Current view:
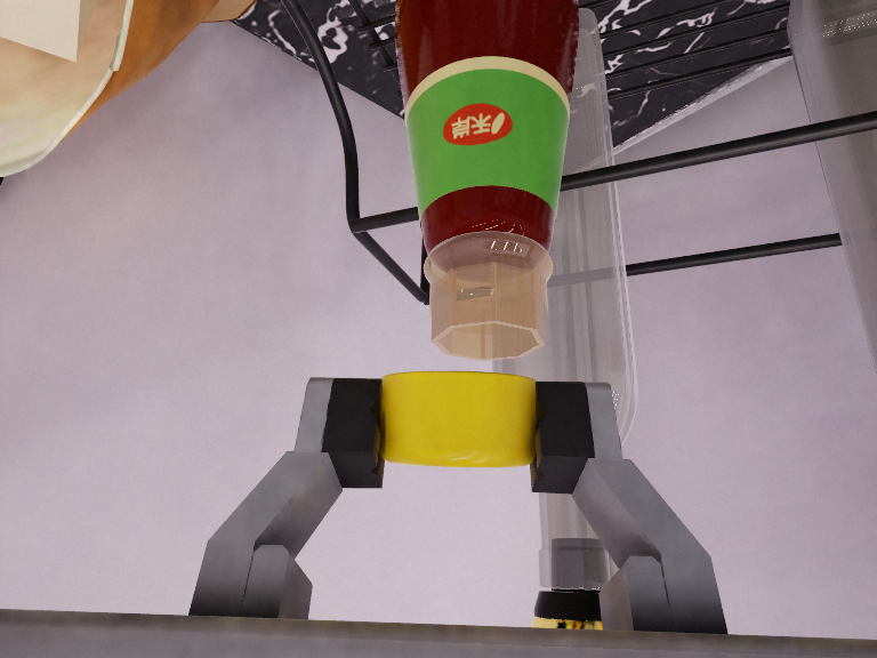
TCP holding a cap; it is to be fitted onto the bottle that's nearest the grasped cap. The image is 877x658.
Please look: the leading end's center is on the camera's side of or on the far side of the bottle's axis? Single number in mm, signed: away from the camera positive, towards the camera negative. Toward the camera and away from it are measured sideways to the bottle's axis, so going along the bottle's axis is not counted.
-10.1
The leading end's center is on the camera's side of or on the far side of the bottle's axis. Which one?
Camera's side
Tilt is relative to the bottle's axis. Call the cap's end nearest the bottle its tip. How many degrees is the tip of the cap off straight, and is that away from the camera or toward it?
11.9°, toward the camera
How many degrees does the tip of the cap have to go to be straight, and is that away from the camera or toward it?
11.9°, away from the camera
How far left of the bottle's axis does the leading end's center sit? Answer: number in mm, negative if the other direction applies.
6.3
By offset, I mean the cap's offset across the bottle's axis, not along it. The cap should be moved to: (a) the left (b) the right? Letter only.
b
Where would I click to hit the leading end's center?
[458, 378]
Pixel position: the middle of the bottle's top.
[488, 342]
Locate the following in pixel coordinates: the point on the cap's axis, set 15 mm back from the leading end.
[457, 454]
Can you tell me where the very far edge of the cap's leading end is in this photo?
[460, 385]
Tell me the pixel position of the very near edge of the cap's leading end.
[456, 370]
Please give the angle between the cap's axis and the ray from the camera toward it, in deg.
84.5 deg
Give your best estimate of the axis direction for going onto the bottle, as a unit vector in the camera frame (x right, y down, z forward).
[0.02, -0.93, 0.38]
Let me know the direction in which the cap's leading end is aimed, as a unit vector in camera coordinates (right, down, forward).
[0.02, -0.98, 0.18]
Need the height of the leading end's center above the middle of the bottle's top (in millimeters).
11.7 mm
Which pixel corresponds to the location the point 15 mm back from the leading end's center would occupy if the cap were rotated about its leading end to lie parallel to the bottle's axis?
[457, 452]
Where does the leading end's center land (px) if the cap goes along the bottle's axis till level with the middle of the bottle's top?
[459, 325]
